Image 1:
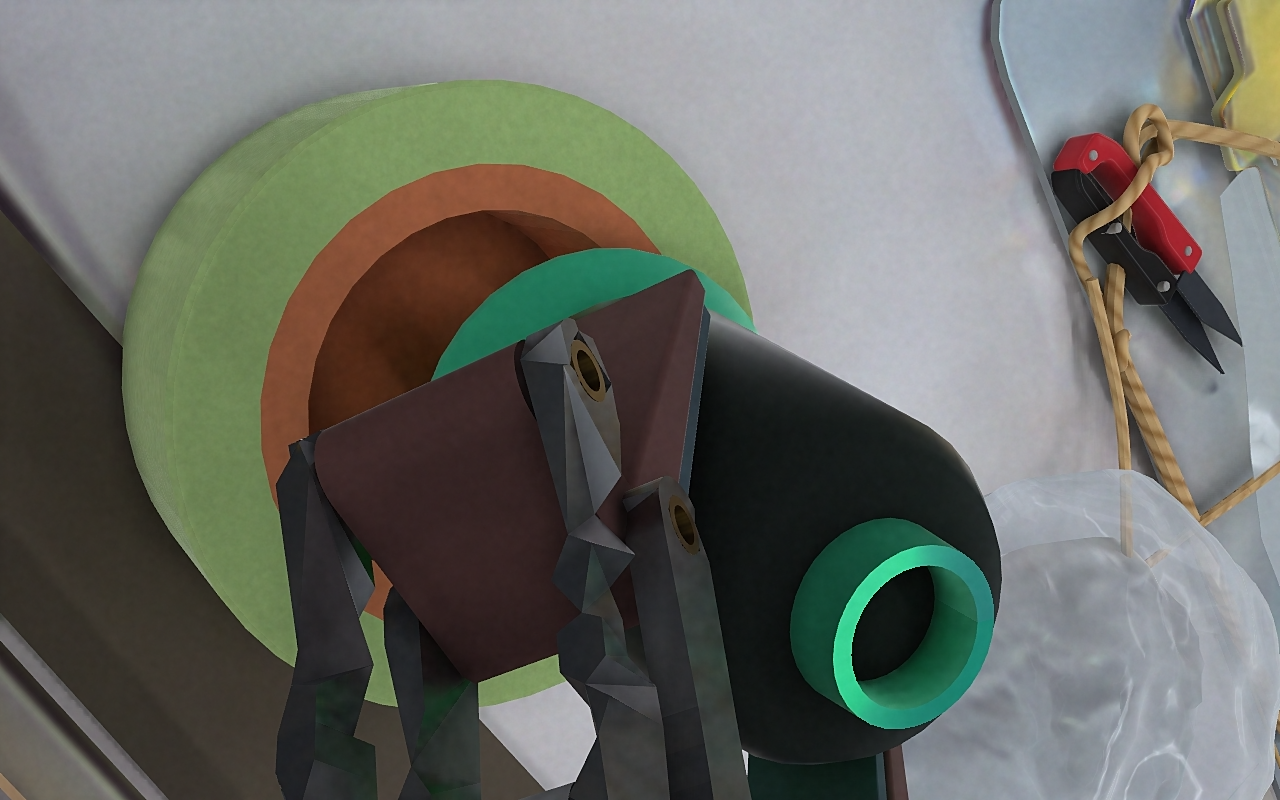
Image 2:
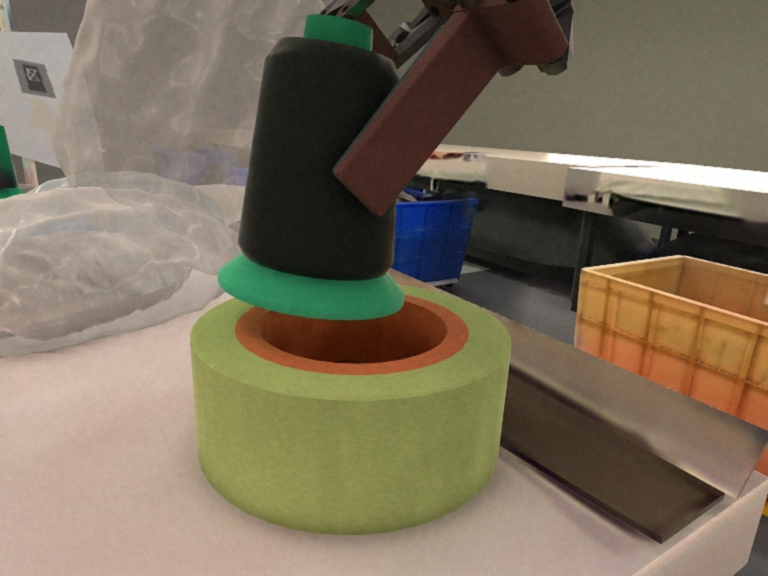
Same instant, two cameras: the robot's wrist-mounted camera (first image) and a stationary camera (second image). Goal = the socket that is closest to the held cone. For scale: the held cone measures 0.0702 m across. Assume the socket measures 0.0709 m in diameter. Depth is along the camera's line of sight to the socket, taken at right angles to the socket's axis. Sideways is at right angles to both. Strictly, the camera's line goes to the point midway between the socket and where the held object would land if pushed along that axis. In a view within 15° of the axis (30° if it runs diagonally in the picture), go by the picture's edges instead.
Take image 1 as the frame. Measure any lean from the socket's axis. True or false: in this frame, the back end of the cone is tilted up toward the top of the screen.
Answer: False
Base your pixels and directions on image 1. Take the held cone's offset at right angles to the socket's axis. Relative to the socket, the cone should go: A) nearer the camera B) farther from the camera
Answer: A
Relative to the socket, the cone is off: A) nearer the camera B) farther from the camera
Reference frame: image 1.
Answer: B
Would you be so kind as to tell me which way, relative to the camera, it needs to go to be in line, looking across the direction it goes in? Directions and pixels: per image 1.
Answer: Toward the camera
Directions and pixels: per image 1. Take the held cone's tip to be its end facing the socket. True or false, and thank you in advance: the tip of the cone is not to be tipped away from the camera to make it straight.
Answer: True
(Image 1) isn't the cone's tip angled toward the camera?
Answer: no
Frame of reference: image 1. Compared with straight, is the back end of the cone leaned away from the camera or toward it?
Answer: Toward the camera
